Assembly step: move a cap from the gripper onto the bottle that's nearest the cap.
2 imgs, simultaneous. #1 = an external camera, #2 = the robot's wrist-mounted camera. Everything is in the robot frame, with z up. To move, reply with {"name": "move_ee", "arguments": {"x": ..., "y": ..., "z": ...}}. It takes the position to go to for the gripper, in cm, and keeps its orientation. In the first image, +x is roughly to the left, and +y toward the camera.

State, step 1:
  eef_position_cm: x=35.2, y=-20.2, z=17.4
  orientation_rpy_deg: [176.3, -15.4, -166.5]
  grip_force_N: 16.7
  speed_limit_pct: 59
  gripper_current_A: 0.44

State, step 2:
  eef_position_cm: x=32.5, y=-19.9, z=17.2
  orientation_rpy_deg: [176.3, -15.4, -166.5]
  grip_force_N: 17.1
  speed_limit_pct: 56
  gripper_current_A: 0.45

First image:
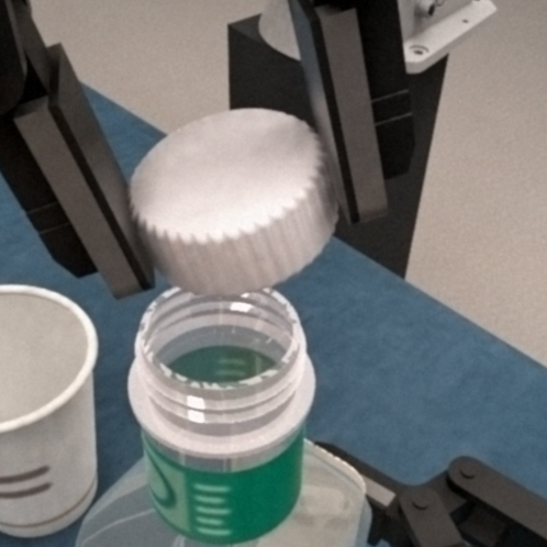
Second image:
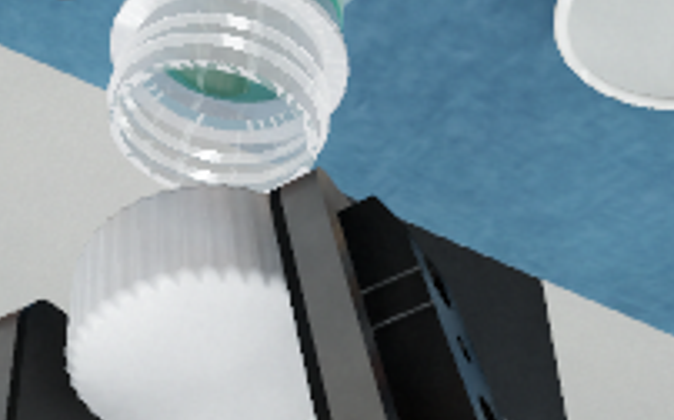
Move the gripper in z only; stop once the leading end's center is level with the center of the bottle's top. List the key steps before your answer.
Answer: Now at x=32.5, y=-19.9, z=17.2
Move by x=0.0, y=0.0, z=-1.3
x: 32.5 + 0.0 = 32.5
y: -19.9 + 0.0 = -19.9
z: 17.2 - 1.3 = 15.9
So: {"name": "move_ee", "arguments": {"x": 32.5, "y": -19.9, "z": 15.9}}

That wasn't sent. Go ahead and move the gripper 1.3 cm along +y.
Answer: {"name": "move_ee", "arguments": {"x": 32.5, "y": -18.6, "z": 17.2}}

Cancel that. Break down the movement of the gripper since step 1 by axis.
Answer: x=-2.7, y=0.3, z=-0.2
